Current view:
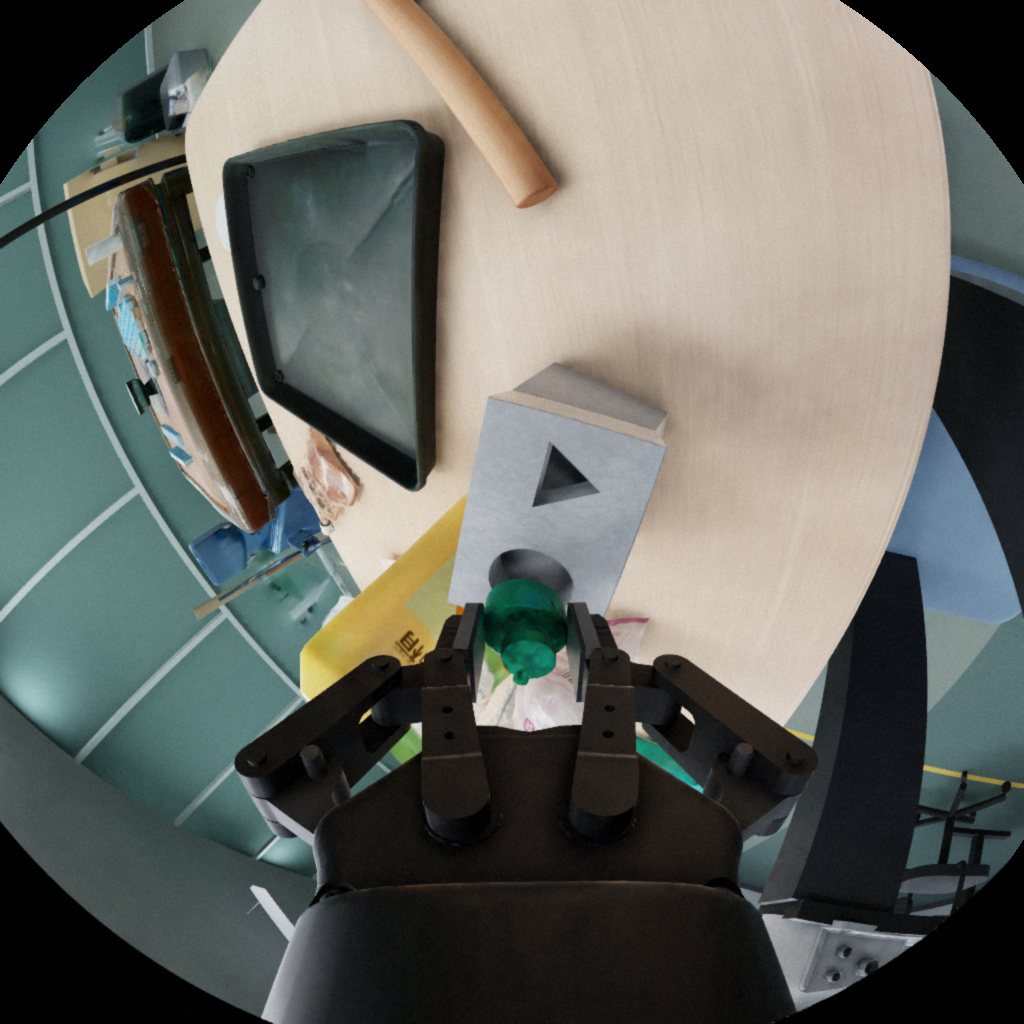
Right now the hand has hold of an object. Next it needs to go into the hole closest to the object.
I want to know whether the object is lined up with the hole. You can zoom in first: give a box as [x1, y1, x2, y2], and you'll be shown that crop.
[410, 510, 620, 720]
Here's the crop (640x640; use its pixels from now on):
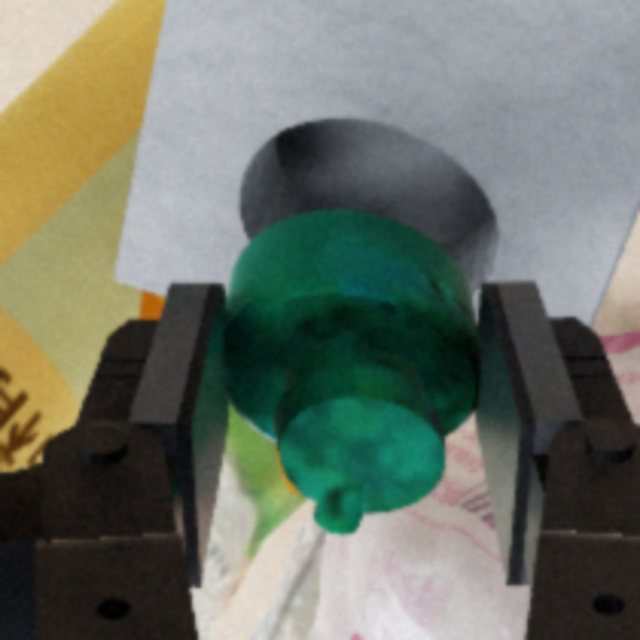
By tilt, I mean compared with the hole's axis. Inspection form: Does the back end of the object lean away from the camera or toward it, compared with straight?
The back end leans 6° toward the camera.
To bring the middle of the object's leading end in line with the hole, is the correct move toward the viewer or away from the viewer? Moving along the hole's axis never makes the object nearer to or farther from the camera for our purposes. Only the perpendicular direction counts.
Toward
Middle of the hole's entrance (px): (368, 223)
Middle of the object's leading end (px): (351, 302)
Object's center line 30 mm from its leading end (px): (359, 427)
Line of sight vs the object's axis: 31 degrees
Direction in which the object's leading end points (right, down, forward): [-0.01, -0.31, 0.95]
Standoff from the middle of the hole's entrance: 13.9 mm
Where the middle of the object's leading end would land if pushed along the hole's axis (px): (368, 253)
